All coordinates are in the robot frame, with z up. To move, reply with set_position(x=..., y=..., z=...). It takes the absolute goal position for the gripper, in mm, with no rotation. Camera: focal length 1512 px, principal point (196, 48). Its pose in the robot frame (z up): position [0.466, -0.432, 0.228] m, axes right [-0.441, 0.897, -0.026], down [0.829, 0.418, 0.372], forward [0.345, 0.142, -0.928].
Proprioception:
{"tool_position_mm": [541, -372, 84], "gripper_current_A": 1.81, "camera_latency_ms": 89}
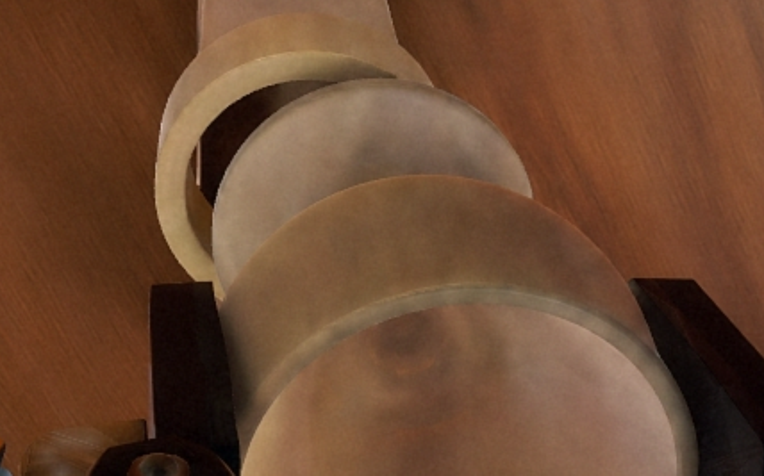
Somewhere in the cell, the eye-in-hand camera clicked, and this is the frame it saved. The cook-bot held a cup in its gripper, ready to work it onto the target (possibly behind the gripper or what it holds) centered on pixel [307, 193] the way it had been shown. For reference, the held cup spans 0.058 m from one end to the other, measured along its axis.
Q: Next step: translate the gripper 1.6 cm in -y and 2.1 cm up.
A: set_position(x=541, y=-388, z=105)
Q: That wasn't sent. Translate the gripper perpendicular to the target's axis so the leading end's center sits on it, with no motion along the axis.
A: set_position(x=543, y=-380, z=84)
